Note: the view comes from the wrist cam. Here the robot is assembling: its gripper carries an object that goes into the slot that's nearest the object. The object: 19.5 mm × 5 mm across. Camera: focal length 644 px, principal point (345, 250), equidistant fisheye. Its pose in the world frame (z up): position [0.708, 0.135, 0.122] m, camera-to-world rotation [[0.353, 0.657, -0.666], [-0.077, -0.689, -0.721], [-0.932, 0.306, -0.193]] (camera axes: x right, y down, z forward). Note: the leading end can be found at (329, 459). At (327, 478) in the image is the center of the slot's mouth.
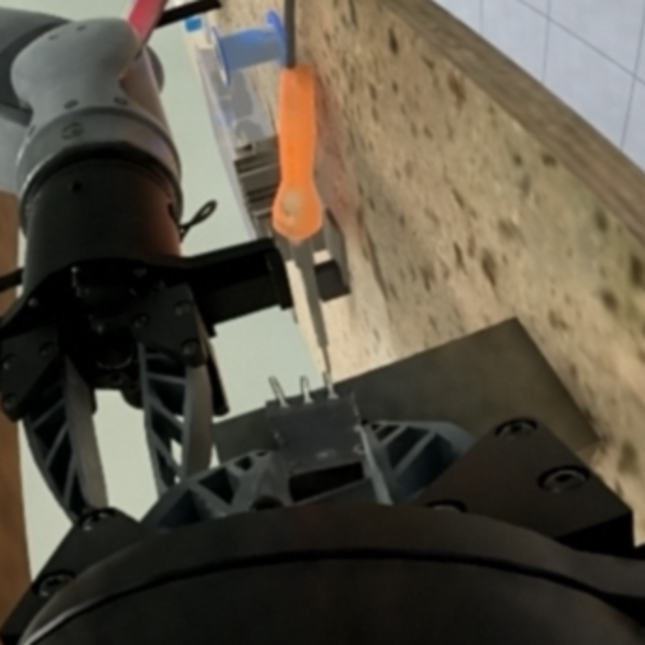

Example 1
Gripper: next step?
Swing the object's tail end 3 deg to the right and 5 deg toward the viewer, pivoting on its leading end. Roll it 12 deg anticlockwise, as seen from its tail end. Move the object 1.8 mm to the left. Then slide it straight in.
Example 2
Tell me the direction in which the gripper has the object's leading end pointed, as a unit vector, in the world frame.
[0.13, -0.99, -0.05]
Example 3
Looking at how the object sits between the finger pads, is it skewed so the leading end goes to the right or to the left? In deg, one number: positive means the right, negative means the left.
0
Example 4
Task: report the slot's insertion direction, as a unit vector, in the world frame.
[0.03, -1.00, 0.00]
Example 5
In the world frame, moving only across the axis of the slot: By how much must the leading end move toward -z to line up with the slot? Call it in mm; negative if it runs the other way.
-1.8
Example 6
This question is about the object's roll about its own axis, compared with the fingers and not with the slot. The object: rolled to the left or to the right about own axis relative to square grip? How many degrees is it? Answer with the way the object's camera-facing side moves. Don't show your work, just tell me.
Left, 2 deg
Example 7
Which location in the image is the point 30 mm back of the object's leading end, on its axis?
(303, 388)
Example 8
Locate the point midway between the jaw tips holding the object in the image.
(316, 413)
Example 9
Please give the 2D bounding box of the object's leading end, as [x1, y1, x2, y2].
[291, 443, 369, 474]
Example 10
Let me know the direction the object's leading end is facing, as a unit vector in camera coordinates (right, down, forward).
[0.17, 0.75, 0.64]
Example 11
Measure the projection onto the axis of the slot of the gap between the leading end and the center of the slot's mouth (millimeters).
9.2 mm
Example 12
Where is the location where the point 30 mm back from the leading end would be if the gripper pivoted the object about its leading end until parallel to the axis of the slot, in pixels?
(314, 396)
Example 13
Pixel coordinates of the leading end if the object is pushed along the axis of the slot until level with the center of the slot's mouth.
(333, 474)
